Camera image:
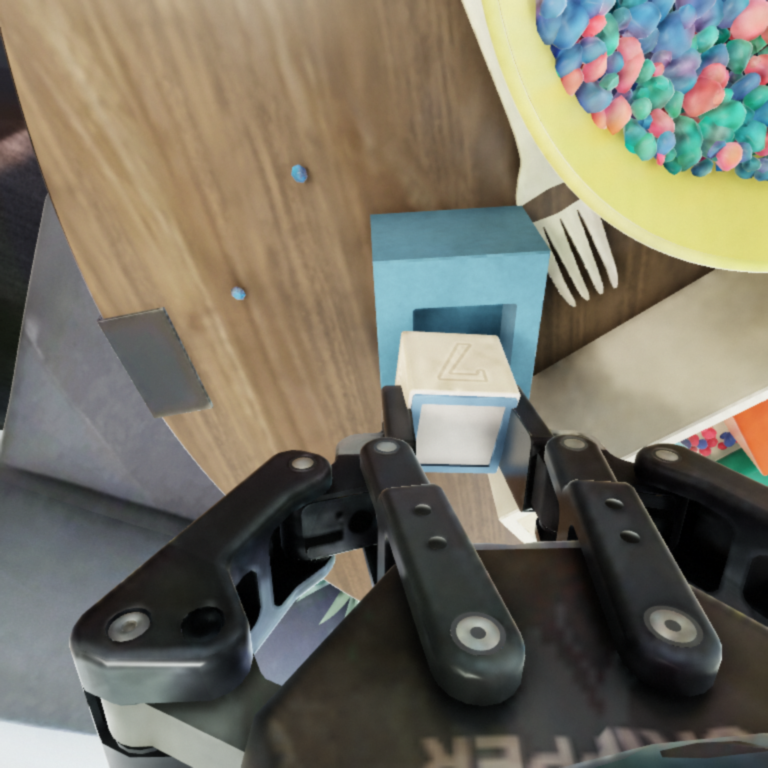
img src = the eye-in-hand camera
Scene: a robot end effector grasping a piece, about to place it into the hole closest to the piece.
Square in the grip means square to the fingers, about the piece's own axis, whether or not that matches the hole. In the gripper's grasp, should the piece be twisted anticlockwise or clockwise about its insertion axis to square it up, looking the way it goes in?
Anticlockwise

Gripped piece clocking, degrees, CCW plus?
-4°

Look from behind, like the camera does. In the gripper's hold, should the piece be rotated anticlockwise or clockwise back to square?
It should be rotated anticlockwise by 4 degrees.

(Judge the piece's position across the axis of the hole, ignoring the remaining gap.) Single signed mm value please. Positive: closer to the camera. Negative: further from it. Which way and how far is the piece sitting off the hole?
2.7

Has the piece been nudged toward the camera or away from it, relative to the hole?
Toward it

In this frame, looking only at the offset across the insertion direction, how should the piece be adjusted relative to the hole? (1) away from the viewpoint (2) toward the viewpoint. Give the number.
1

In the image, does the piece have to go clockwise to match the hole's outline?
No.

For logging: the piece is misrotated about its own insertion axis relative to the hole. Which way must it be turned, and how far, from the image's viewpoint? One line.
counterclockwise 8 degrees

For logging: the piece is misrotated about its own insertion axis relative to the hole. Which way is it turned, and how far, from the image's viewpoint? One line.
clockwise 8 degrees

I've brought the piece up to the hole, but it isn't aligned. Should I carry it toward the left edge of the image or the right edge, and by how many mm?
The right edge, 8.0 mm

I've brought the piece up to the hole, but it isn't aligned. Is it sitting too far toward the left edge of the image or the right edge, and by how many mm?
The left edge, 8.0 mm

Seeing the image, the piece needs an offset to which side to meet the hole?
The right
